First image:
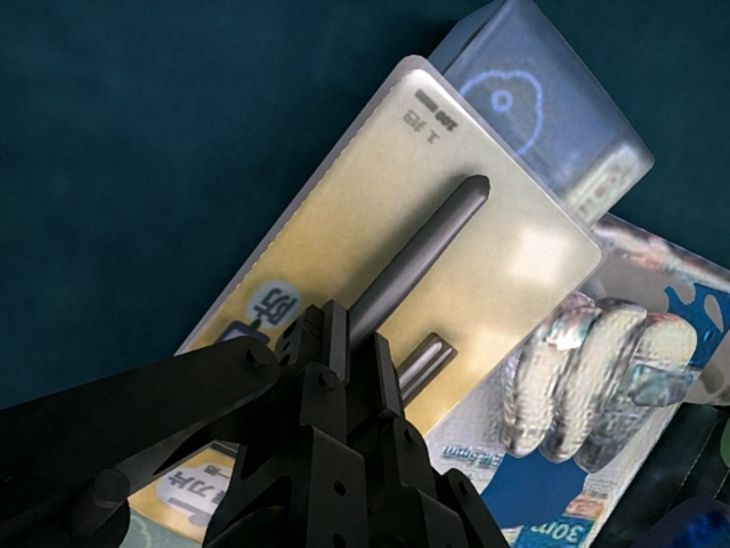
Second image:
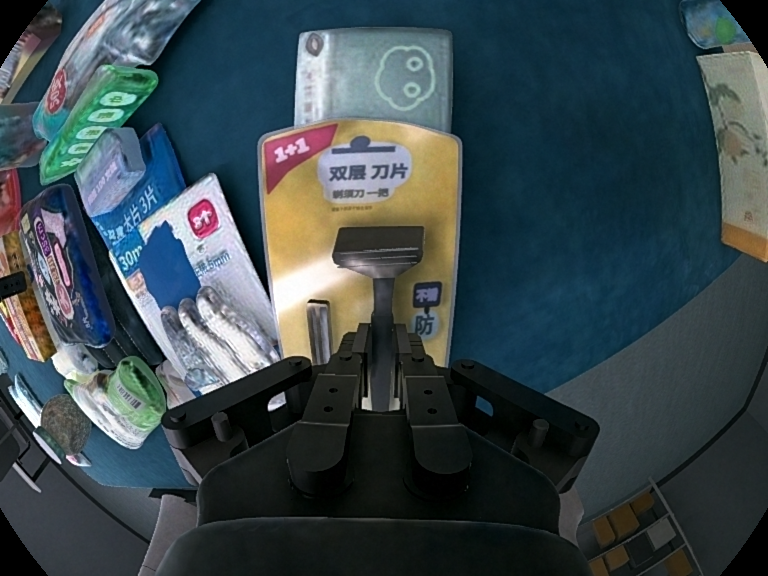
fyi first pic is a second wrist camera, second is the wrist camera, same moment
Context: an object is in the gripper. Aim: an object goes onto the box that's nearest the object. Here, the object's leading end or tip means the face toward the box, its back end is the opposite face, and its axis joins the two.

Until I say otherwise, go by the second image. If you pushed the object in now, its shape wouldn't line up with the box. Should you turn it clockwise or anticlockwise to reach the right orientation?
Turn it clockwise.

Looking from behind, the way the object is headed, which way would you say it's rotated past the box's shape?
Counterclockwise.

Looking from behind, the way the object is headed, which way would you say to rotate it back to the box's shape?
Clockwise.

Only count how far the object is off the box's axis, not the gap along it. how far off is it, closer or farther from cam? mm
farther, 8.4 mm

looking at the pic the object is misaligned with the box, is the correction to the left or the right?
to the right

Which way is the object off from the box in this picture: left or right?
left
